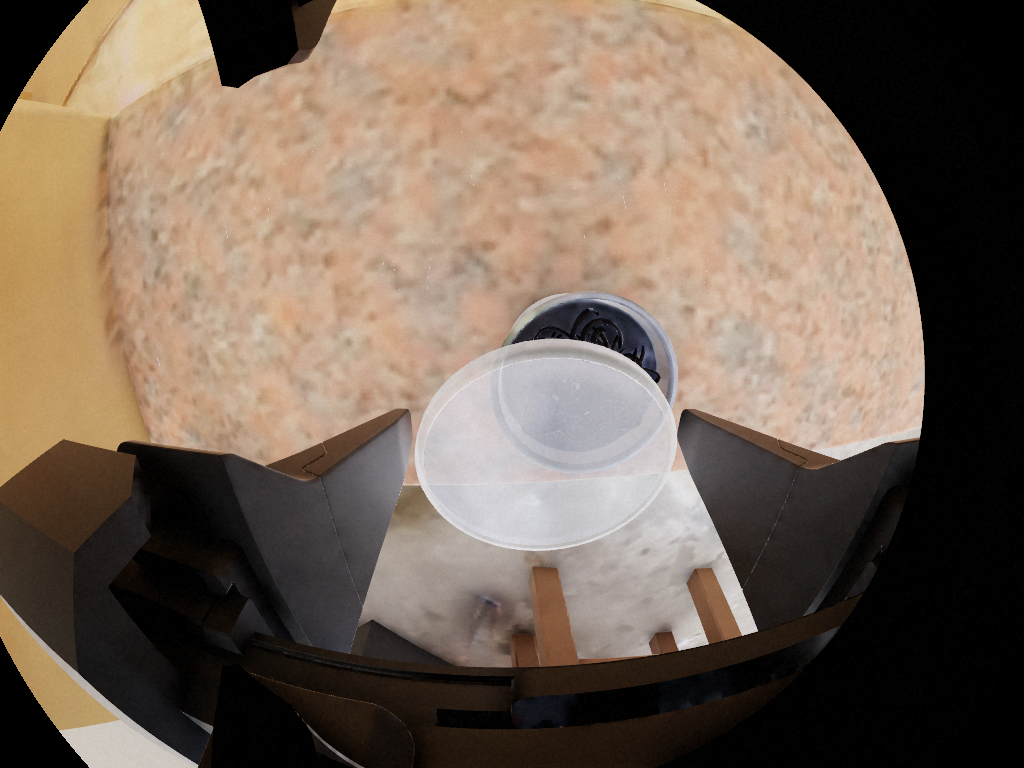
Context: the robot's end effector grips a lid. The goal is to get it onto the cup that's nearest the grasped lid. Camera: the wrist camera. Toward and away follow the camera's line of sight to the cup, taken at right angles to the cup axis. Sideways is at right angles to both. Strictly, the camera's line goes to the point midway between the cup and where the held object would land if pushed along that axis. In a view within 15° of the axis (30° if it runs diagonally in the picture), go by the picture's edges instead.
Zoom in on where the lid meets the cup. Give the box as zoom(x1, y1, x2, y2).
zoom(310, 220, 760, 670)
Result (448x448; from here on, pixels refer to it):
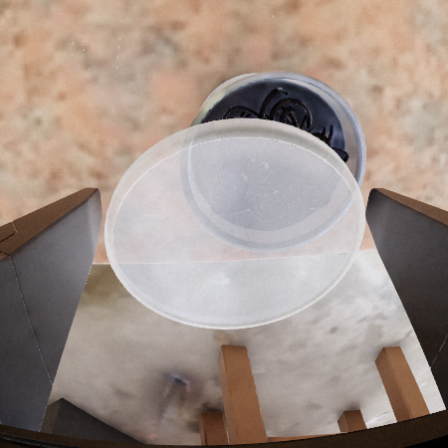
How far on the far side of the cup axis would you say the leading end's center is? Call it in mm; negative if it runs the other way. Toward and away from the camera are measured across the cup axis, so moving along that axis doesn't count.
0
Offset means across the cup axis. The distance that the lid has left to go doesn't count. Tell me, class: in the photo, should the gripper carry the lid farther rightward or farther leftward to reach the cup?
It should carry it farther rightward.
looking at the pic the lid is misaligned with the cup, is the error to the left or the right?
to the left
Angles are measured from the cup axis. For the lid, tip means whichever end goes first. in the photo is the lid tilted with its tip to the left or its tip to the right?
right
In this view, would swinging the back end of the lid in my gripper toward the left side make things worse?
Yes
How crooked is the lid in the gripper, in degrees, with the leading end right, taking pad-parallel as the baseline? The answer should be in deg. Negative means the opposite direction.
0
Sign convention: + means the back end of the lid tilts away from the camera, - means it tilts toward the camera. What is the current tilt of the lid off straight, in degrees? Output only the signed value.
+10
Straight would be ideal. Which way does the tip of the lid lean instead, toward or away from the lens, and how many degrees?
Toward the lens, 10°
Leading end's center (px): [236, 238]
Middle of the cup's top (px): [277, 169]
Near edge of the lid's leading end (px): [183, 129]
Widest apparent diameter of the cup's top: 192 px
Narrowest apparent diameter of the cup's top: 175 px
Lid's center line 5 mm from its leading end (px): [238, 248]
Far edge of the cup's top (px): [304, 246]
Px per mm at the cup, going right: 2.5
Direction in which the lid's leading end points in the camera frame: [-0.02, -0.50, 0.87]
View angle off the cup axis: 24°
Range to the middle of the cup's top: 15.9 cm
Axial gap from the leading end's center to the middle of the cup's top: 38 mm
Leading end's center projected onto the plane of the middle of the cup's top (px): [226, 190]
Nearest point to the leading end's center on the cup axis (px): [302, 211]
